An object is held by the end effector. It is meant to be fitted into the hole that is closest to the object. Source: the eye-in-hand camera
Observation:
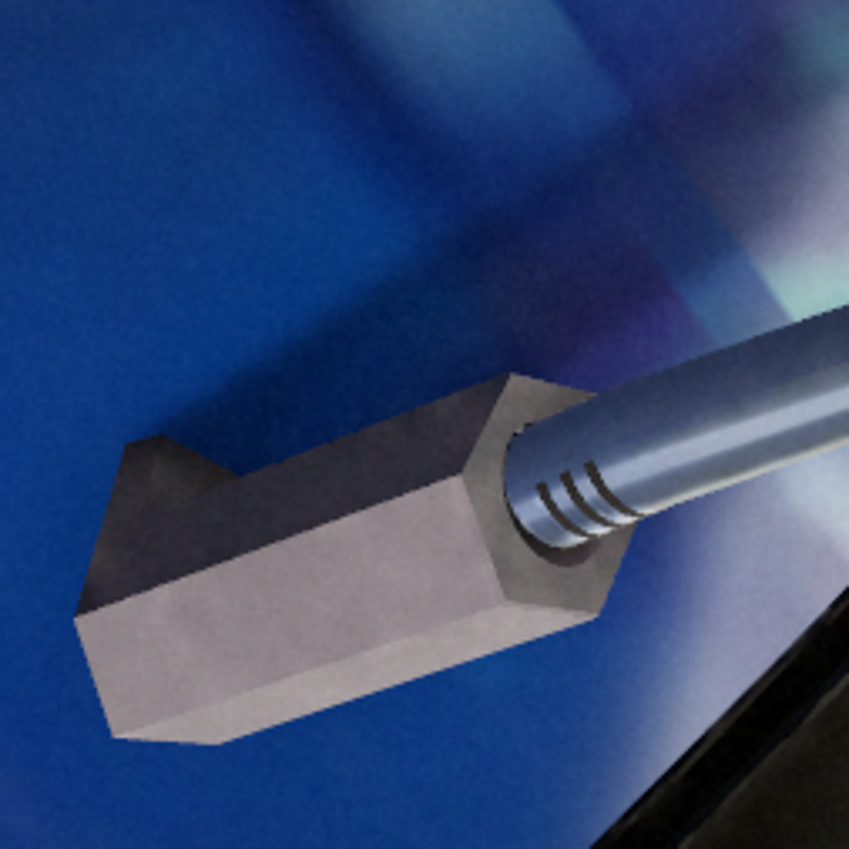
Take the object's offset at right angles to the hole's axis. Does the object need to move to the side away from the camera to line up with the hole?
Yes
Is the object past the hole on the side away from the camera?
No
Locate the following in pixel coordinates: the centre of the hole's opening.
(555, 492)
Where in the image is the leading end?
(541, 489)
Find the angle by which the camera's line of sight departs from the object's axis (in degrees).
47
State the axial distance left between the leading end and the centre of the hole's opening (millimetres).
2.9
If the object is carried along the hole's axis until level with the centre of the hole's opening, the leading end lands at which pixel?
(514, 499)
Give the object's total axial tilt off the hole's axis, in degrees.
0
